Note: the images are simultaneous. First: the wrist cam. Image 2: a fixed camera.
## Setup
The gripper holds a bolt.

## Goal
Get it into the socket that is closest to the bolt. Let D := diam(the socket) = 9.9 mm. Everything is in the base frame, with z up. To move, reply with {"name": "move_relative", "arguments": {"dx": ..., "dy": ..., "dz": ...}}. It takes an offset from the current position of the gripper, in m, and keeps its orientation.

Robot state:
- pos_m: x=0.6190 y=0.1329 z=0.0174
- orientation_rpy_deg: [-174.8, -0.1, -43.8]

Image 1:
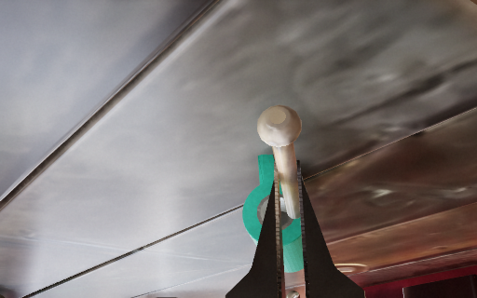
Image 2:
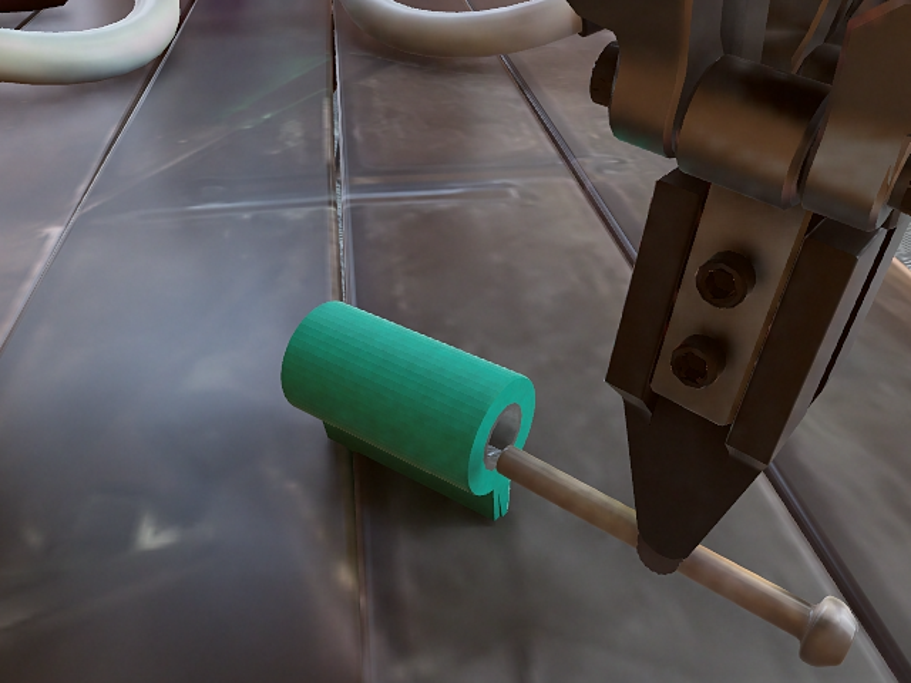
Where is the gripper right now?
x=0.6190 y=0.1329 z=0.0174

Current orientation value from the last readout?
[-174.8, -0.1, -43.8]
